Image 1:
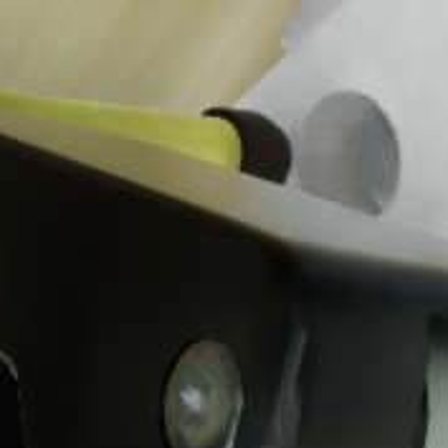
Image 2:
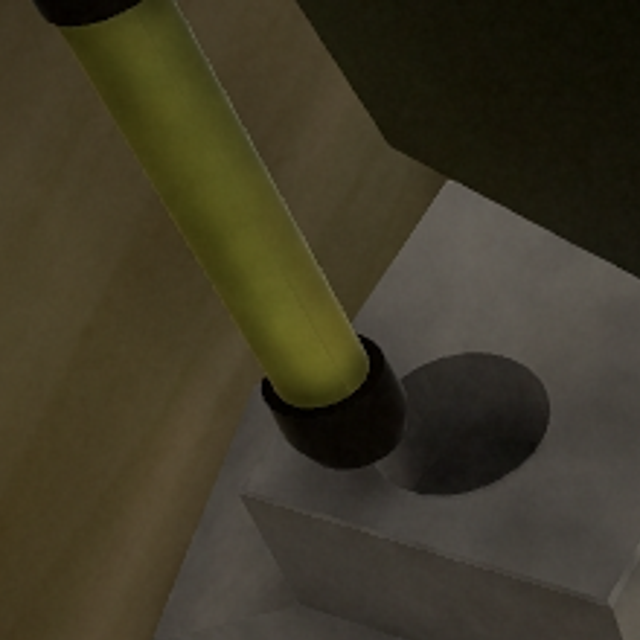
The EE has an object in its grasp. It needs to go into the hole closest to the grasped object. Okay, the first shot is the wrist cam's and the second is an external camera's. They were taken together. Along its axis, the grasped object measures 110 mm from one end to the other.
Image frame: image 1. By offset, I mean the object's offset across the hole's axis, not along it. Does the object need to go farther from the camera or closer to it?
Closer to the camera, by 9.7 mm.

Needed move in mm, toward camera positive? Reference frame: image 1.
9.7 mm

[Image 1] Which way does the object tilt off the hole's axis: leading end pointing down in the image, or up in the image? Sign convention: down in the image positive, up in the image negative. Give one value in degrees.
+7

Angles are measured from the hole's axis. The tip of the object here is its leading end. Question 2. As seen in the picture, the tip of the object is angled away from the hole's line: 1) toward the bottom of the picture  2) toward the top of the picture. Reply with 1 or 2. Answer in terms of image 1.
1
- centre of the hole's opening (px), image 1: (347, 159)
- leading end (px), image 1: (263, 158)
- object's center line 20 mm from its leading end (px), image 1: (155, 141)
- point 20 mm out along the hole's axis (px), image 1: (240, 160)
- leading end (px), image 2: (355, 434)
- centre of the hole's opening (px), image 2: (458, 422)
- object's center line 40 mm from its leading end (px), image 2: (207, 92)
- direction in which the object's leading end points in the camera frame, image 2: [0.32, 0.66, 0.69]
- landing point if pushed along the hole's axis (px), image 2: (372, 472)
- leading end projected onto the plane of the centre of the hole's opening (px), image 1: (293, 158)

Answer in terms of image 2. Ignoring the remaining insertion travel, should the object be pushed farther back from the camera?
Yes.

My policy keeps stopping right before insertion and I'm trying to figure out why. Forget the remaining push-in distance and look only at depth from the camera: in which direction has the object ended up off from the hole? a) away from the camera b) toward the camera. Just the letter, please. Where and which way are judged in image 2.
b
